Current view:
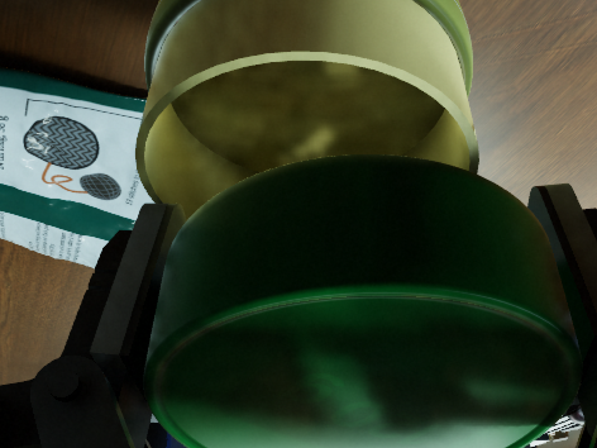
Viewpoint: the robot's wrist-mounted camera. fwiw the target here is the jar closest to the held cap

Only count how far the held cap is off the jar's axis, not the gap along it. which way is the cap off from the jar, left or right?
right
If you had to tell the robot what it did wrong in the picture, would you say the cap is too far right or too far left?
I'd say it's too far right.
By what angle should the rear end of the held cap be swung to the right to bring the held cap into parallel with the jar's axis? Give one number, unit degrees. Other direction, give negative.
1
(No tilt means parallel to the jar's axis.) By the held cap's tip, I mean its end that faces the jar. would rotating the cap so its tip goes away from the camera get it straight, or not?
no
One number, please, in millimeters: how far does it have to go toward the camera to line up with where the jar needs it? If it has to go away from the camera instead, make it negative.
+11.1 mm
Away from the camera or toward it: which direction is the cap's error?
Away from the camera.
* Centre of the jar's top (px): (306, 180)
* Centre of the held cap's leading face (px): (360, 305)
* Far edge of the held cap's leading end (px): (356, 397)
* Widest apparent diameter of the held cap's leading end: 389 px
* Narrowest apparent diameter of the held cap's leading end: 243 px
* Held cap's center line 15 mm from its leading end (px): (363, 378)
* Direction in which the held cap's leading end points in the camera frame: [0.00, -0.52, 0.85]
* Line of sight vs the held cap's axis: 53 degrees
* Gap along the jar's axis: 1.95 cm
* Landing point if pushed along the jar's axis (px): (356, 213)
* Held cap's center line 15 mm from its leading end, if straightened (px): (363, 386)
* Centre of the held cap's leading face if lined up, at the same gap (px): (305, 278)
